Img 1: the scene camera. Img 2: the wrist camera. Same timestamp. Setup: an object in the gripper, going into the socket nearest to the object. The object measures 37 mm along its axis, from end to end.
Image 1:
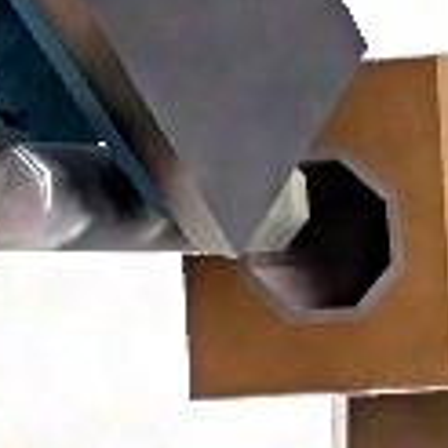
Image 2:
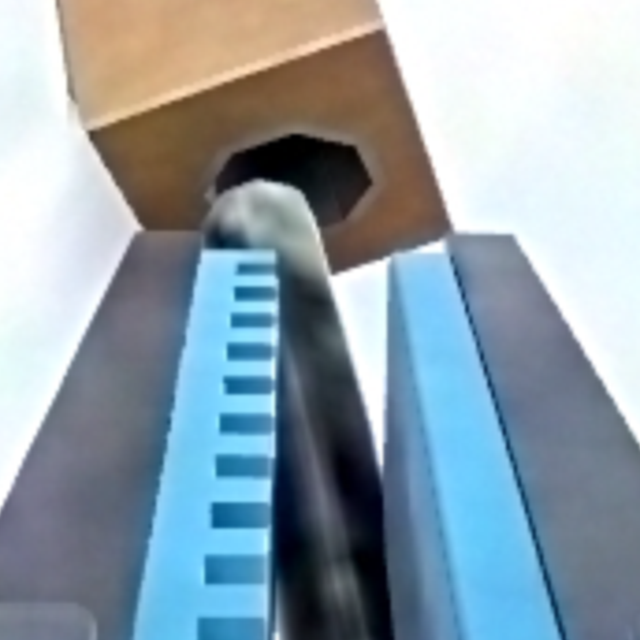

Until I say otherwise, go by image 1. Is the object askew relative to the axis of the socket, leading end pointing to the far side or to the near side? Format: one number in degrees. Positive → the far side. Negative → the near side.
-1
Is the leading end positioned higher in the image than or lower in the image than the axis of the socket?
Higher
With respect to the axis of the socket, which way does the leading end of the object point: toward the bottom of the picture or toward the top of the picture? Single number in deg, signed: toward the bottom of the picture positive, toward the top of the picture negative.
0
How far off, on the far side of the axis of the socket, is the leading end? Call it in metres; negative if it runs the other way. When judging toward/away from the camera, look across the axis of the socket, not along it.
0.0024
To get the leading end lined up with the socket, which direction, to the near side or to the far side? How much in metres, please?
Near side, 0.0024 m
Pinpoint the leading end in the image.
(267, 201)
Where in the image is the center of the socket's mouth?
(317, 235)
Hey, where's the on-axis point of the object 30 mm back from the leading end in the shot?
(56, 197)
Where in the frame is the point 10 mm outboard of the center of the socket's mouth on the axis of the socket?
(253, 234)
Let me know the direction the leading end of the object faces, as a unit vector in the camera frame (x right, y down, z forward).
[0.40, -0.01, 0.91]
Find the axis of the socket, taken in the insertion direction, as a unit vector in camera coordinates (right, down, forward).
[0.39, -0.01, 0.92]
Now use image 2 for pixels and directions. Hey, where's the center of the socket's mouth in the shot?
(289, 188)
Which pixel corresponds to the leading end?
(254, 209)
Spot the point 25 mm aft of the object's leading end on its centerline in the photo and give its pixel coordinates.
(328, 554)
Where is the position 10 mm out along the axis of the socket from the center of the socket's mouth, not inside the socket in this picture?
(321, 308)
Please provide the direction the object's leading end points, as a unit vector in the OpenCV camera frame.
[-0.15, -0.87, 0.48]
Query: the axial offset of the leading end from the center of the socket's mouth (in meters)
0.0027 m
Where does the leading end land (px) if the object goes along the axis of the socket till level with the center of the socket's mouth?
(246, 177)
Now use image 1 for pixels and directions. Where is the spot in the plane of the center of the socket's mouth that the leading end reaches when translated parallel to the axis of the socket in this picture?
(284, 201)
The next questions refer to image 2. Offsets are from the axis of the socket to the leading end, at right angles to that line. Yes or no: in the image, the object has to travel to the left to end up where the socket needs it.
No
